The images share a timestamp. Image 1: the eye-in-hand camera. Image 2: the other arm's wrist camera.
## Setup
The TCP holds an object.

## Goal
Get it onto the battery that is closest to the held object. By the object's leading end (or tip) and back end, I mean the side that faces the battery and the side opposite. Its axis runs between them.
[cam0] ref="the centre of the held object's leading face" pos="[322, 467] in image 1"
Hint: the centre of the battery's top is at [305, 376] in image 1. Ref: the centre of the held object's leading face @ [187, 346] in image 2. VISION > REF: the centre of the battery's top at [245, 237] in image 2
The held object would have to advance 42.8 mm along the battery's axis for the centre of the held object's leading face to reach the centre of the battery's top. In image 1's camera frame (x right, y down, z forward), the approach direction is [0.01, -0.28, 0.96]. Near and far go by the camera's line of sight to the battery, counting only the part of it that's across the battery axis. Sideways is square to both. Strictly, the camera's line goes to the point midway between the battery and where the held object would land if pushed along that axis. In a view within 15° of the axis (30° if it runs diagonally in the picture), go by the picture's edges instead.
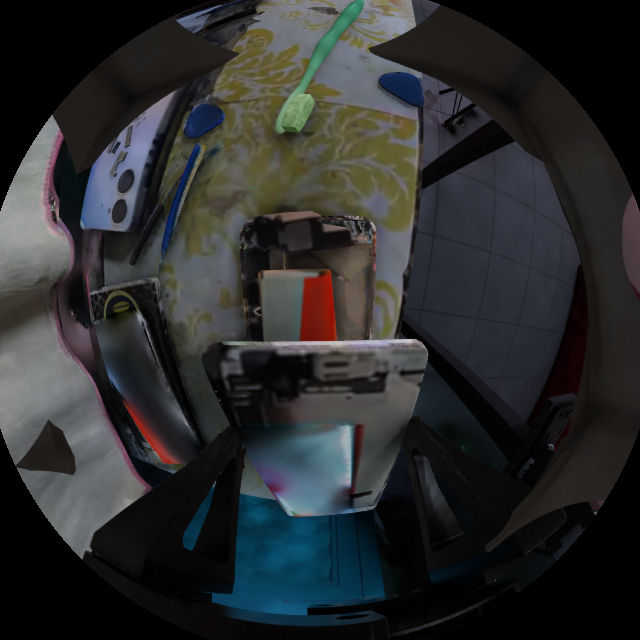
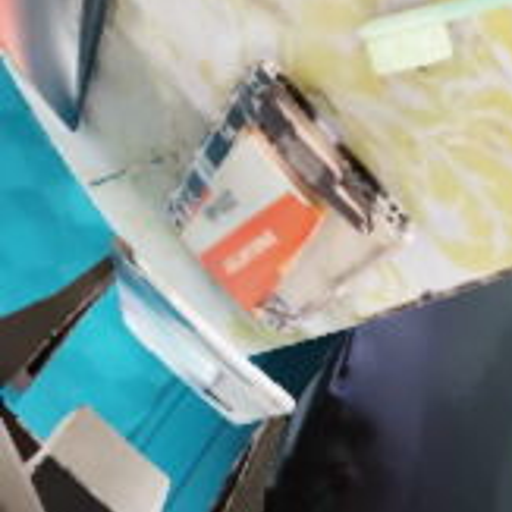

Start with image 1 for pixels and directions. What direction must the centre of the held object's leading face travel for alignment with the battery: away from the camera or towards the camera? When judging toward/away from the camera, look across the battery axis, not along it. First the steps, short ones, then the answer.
Image 1: leading end at [322, 467], battery at [305, 376]
Image 2: leading end at [187, 346], battery at [245, 237]
Let g be the gap along the axis, d the offset away from image 1's camera, and s the offset to the right in image 1
s ≈ 12.2 mm
In image 1 it looks 49.3 mm out along the axis: 0.51 g + 0.86 d - 0.07 s = 49.3
In image 2 it looks 52.8 mm out along the axis: 0.91 g + 0.41 d + 0.02 s = 52.8
Solving: g = 43.0 mm, d = 32.8 mm
Answer: towards

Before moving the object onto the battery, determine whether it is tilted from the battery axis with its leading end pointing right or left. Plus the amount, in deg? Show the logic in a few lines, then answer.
Leading end at [322, 467]
10 mm back along its center line: [323, 483]
If it were straight, that would be at [322, 481]
The difference has a component of 1.4 px right
At about 1.97 px/mm, that's 1.4 / 1.97 = 0.7 mm
Its back end leans asin(0.7 / 10) = 4° that way, so its leading end points left
Answer: left, 4 degrees

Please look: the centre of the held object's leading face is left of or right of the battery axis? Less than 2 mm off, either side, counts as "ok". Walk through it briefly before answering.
Leading end at [322, 467], battery at [305, 376]
Gap along the axis ≈ 42.8 mm
Pushed straight on, it lands at [322, 418]
Its miss has a component of 19.0 px right
Scale that way ≈ 1.55 px/mm
Offset = 19.0 / 1.55 = 12.3 mm
Answer: right

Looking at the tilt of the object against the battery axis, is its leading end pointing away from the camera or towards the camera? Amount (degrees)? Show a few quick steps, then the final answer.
Leading end at [322, 467]
10 mm back along its center line: [323, 483]
If it were straight, that would be at [322, 481]
The difference has a component of 1.4 px away from the camera
At about 1.01 px/mm, that's 1.4 / 1.01 = 1.4 mm
Its back end leans asin(1.4 / 10) = 8° that way, so its leading end points towards the camera
Answer: towards, 8 degrees
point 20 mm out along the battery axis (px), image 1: [303, 394]
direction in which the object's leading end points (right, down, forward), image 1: [-0.05, -0.42, 0.91]
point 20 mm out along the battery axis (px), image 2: [217, 269]
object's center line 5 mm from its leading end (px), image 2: [181, 355]
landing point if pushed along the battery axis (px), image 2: [243, 278]

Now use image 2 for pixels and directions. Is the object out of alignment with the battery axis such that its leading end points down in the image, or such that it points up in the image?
up
